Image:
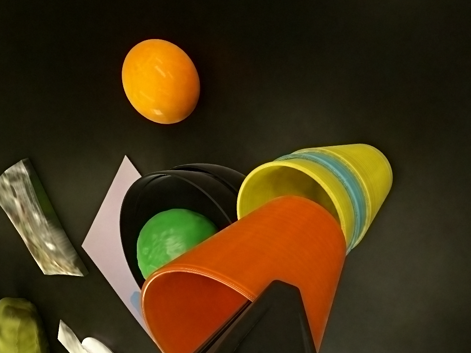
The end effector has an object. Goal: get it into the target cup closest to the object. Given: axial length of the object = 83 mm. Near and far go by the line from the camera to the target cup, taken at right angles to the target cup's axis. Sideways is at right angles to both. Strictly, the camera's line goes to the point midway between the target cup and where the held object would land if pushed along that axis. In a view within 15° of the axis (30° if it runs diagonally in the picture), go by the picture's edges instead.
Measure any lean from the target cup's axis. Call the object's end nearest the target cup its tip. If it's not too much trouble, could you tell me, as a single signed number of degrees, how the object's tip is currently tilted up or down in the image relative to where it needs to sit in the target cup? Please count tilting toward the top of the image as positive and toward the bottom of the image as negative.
+11°
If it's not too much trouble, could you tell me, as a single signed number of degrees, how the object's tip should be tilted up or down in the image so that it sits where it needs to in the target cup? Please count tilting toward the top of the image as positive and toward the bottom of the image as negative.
-11°
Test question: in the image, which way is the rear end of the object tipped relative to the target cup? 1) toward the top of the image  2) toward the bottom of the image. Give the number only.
2
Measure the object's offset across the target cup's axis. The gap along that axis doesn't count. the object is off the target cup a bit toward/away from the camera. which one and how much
toward, 12.7 mm
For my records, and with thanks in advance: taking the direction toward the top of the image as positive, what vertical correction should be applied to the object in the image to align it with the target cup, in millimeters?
+11.2 mm
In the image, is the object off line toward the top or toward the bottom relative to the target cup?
Toward the bottom
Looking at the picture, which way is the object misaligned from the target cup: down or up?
Down
